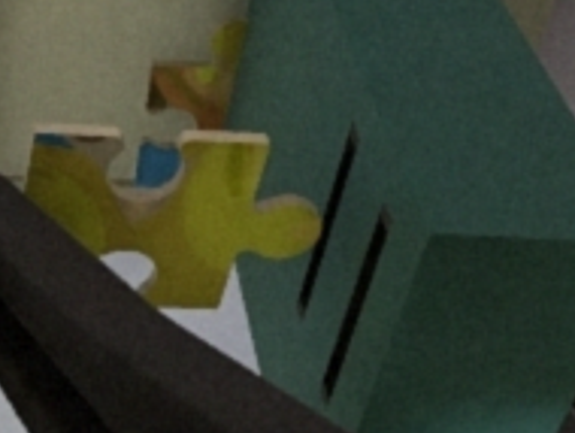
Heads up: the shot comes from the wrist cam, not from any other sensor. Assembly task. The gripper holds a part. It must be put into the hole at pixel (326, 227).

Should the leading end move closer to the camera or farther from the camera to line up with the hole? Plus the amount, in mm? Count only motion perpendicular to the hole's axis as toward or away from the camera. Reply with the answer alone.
Farther, 8.4 mm
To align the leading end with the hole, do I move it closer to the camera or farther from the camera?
Farther
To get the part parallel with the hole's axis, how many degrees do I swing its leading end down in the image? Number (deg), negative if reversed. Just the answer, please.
1
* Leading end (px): (318,228)
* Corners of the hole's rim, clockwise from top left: (349,133), (355,149), (304,314), (299,296)
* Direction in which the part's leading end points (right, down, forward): [0.99, 0.06, 0.15]
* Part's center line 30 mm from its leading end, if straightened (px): (89,217)
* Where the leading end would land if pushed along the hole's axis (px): (346,229)
